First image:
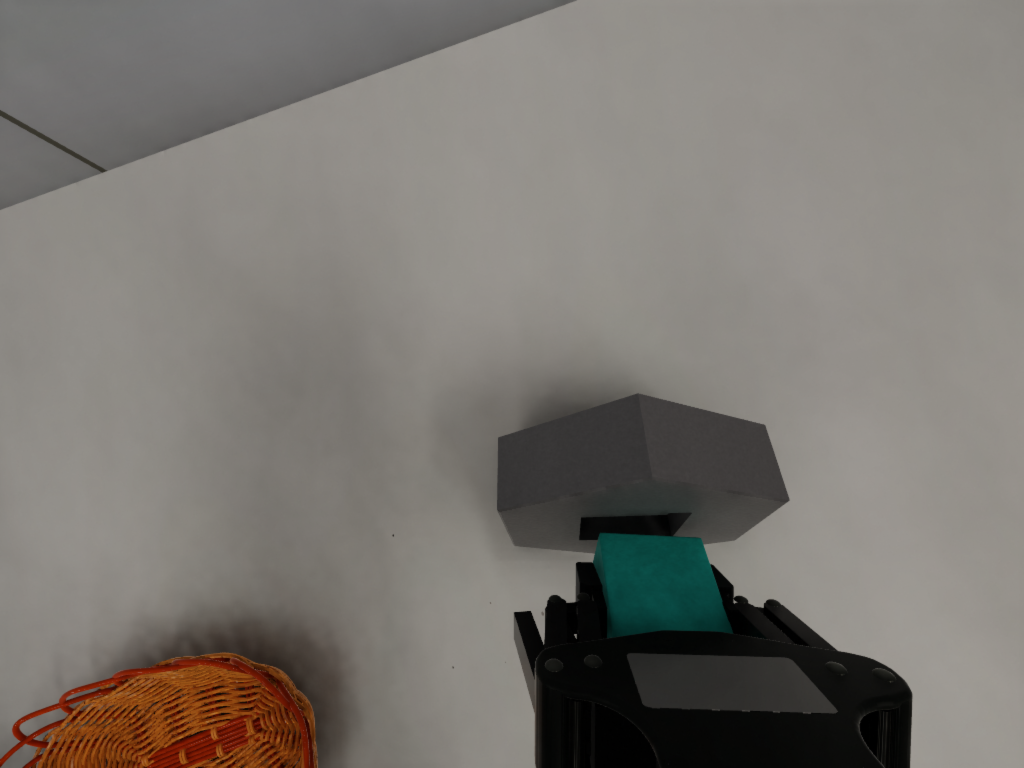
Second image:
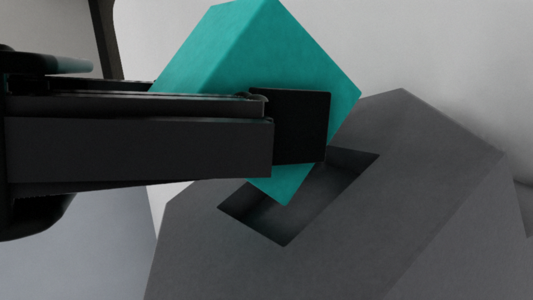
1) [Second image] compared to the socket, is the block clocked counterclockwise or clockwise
clockwise
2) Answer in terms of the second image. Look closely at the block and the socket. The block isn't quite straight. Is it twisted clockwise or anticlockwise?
clockwise
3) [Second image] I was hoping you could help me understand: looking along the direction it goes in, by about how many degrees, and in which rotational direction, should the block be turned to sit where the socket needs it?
7° counterclockwise
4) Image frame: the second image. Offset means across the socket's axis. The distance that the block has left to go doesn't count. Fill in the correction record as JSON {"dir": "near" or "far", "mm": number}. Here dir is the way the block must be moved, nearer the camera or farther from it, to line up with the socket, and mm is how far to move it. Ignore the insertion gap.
{"dir": "near", "mm": 7.3}
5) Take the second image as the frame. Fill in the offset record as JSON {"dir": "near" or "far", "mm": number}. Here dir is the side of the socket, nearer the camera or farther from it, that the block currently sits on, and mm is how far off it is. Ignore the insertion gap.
{"dir": "far", "mm": 7.3}
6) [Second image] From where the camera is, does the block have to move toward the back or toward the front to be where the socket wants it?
front
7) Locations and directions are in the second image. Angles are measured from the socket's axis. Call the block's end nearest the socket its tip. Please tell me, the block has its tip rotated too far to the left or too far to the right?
Too far to the right.
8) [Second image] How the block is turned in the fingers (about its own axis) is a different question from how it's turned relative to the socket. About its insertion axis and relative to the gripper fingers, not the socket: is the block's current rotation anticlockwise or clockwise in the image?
clockwise
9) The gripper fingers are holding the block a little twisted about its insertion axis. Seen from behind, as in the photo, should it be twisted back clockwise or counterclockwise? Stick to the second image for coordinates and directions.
Counterclockwise
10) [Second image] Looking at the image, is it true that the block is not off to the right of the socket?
No
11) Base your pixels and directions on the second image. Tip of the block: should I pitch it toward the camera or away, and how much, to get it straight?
Toward, 11°
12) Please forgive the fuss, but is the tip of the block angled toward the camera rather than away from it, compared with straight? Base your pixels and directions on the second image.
No
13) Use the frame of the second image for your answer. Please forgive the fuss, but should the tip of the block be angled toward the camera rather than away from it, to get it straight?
Yes
